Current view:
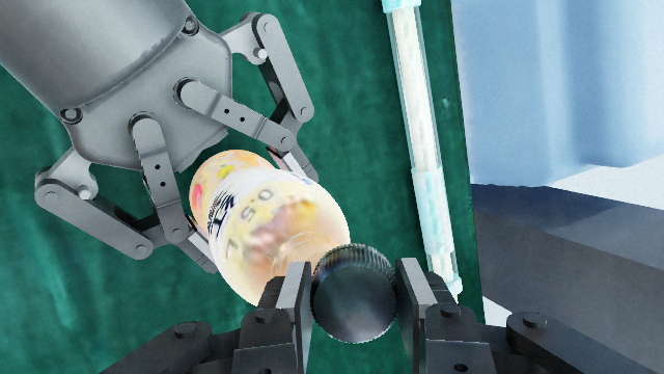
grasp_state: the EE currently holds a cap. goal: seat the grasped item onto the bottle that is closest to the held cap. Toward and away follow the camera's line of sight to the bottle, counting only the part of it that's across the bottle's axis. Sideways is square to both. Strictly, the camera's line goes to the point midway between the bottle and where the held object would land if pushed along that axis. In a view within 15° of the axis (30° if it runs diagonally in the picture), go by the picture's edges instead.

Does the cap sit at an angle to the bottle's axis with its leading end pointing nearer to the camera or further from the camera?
further
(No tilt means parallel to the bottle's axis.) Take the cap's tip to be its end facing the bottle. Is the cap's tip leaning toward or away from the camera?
It's leaning away from the camera.
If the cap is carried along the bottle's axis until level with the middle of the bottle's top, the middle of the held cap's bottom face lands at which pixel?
(343,274)
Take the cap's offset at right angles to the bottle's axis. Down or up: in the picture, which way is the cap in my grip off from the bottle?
up
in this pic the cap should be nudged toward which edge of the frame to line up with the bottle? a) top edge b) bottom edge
b
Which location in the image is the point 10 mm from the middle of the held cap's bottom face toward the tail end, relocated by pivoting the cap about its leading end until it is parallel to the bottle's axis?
(366,293)
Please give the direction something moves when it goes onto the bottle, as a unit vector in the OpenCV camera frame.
[-0.38, -0.17, 0.91]
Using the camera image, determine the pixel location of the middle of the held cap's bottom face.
(353,283)
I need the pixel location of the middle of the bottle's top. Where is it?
(324,283)
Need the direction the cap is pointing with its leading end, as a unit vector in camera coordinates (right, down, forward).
[0.02, -0.20, 0.98]
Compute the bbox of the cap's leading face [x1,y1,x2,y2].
[311, 243, 395, 321]
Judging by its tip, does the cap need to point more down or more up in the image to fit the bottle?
down
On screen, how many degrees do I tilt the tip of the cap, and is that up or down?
18°, down
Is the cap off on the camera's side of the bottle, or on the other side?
the other side
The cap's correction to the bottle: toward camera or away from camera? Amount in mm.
Toward camera, 3.6 mm.
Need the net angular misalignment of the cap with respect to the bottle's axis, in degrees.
23°
